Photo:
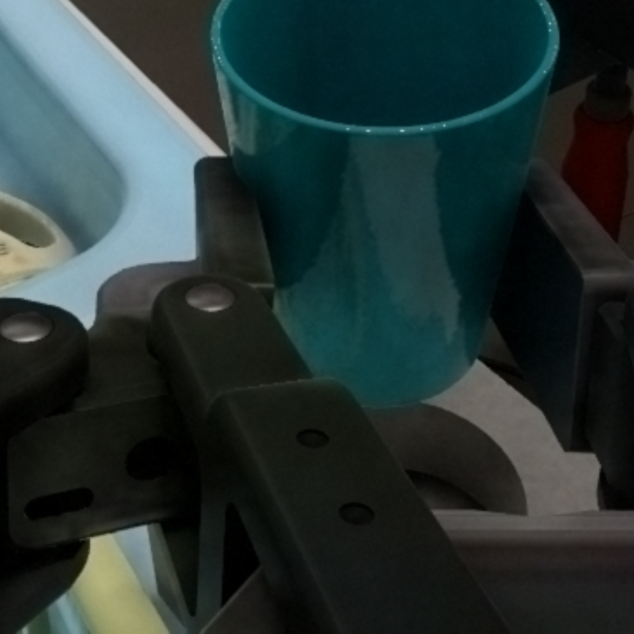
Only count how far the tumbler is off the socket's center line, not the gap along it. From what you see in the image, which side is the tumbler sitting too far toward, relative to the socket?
The left
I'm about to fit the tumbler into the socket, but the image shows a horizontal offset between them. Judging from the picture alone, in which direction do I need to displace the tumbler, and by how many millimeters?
Right, 5.0 mm.
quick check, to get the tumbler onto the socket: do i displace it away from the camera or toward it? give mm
toward the camera, 8.6 mm
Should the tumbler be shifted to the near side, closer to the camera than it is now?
Yes
